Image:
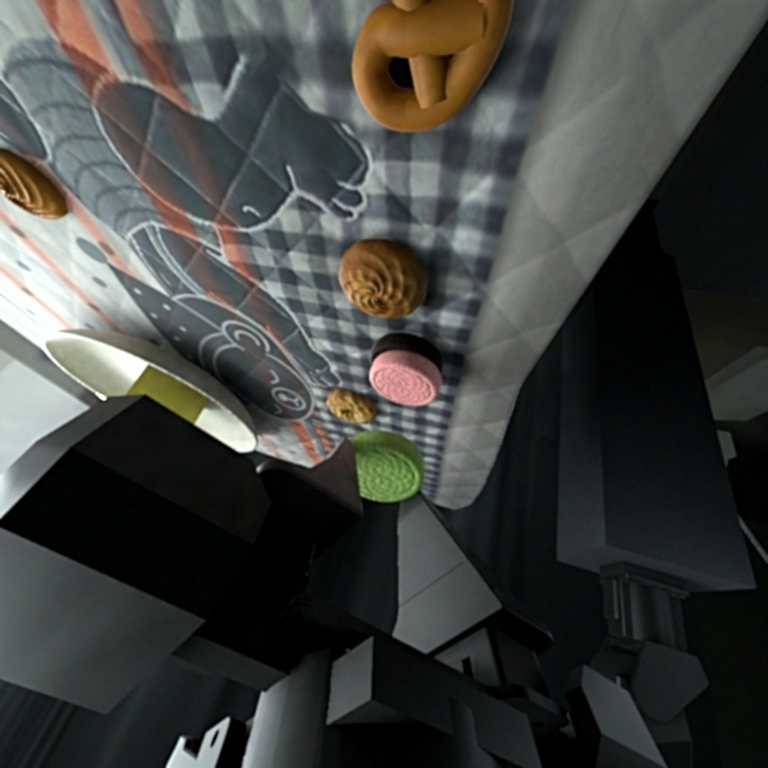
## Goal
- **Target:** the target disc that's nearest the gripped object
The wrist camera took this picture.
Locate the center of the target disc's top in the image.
[402, 387]

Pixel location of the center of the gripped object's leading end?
[383, 460]

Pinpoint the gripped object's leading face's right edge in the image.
[423, 470]

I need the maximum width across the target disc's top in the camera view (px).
70

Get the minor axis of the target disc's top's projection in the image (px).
37

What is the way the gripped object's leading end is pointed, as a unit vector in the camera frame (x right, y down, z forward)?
[0.15, -0.56, 0.81]

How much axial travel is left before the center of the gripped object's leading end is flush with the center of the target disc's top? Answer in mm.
40.3 mm

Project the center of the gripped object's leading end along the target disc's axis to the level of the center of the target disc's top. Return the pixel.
[404, 394]

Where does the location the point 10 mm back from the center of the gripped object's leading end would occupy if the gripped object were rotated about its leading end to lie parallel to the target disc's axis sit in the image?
[377, 479]

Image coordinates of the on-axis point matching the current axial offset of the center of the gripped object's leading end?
[381, 454]

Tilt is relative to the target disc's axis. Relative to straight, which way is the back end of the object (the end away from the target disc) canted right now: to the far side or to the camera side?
Camera side

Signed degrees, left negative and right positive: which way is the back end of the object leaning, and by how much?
+4.2°

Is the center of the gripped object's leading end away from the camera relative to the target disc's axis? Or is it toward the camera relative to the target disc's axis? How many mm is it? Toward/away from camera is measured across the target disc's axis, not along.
6.1 mm away

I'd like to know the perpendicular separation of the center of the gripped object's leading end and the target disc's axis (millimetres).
6.4
